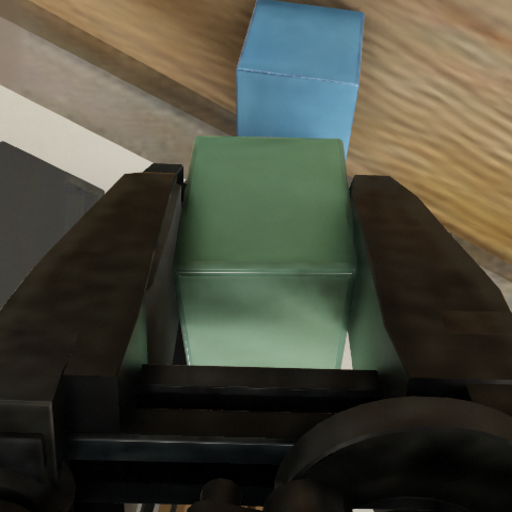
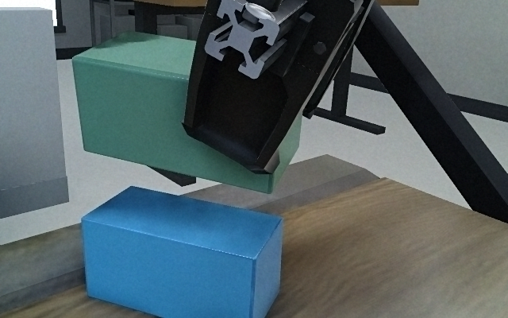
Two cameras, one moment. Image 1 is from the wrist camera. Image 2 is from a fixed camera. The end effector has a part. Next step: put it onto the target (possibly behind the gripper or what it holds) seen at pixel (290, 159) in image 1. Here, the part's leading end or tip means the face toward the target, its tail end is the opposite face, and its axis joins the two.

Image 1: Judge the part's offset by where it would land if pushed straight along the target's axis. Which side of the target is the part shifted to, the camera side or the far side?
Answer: The camera side, 2 mm.
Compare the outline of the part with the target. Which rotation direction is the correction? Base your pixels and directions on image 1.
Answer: Clockwise
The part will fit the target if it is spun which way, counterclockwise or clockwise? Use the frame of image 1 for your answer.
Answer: clockwise
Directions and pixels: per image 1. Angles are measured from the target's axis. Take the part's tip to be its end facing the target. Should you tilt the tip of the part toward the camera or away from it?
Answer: toward
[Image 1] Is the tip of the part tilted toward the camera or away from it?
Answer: away
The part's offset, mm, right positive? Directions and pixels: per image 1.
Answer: -2 mm
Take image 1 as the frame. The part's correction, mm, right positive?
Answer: 2 mm
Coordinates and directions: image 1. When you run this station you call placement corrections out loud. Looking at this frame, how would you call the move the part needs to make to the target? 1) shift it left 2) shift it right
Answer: 2
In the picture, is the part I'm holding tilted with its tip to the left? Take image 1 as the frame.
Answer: Yes
